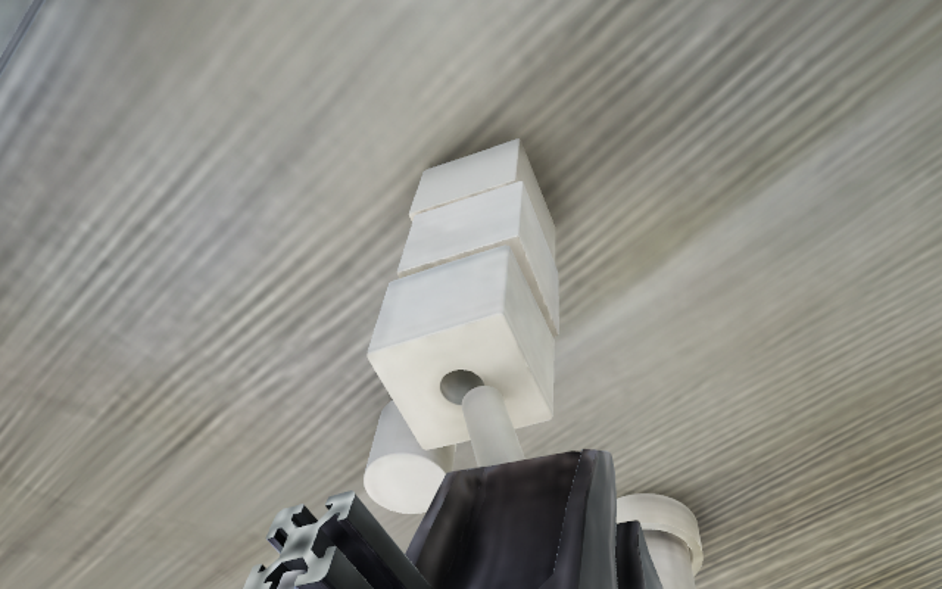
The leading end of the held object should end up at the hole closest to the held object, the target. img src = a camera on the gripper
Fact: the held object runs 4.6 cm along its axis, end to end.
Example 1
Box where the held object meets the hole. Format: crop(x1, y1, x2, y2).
crop(400, 320, 560, 480)
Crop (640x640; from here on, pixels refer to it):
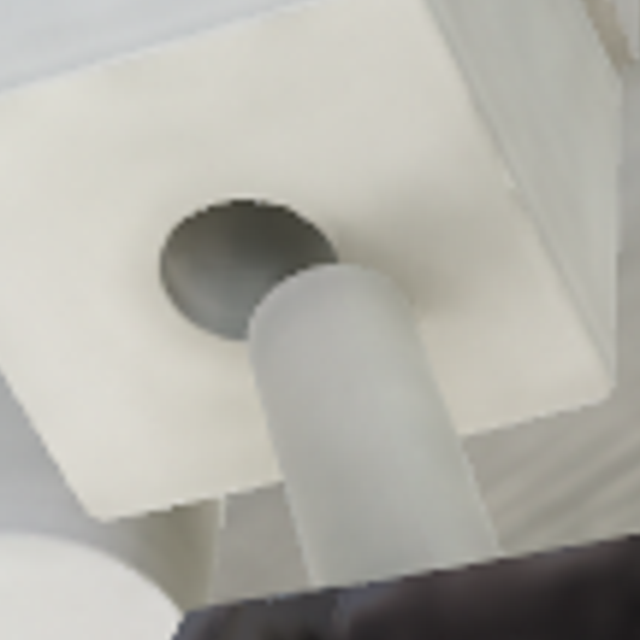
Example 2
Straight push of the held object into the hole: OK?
No. Tilt the held object's back end 14° left and 9° farther from the camera, pivoting on its leading end. Shift the held object 4.4 mm left and 1.3 mm closer to the camera. Then slide it straight in.
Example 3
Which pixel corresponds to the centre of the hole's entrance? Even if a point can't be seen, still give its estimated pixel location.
(249, 273)
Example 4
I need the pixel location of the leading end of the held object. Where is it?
(328, 330)
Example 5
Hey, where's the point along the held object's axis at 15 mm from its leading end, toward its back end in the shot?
(387, 510)
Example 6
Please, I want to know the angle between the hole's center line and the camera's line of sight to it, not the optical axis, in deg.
41°
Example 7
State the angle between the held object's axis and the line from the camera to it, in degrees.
36°
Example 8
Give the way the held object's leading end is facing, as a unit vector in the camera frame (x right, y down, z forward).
[-0.17, -0.44, 0.88]
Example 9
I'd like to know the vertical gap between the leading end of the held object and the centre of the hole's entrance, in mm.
2.1 mm
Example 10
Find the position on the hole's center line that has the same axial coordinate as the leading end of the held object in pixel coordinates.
(245, 300)
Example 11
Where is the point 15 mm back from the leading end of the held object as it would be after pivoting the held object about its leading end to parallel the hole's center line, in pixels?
(303, 544)
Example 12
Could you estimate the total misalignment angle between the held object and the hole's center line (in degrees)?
17°
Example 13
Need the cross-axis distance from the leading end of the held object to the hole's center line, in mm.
4.6 mm
